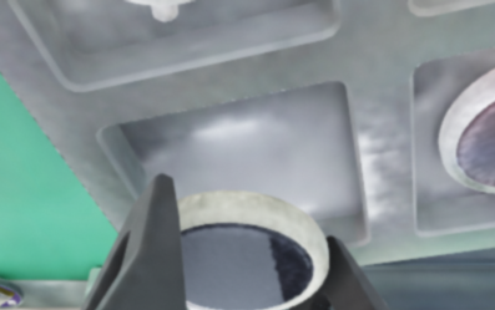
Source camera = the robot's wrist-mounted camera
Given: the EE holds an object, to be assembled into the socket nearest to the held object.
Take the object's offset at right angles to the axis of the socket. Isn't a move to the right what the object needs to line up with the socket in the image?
Yes
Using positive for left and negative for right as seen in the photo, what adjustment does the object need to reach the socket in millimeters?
-3.6 mm
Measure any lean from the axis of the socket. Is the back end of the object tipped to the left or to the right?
left
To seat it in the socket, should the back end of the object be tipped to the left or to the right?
right
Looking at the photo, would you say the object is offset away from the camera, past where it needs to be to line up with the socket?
No
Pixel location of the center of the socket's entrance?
(248, 194)
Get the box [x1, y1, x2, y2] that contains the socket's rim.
[91, 77, 371, 271]
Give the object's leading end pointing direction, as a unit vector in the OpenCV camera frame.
[0.04, -0.81, 0.59]
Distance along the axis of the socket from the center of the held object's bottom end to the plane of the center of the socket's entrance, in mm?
21.1 mm
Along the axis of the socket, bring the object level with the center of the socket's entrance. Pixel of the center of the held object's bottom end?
(235, 181)
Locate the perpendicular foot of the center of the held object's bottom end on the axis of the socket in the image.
(249, 257)
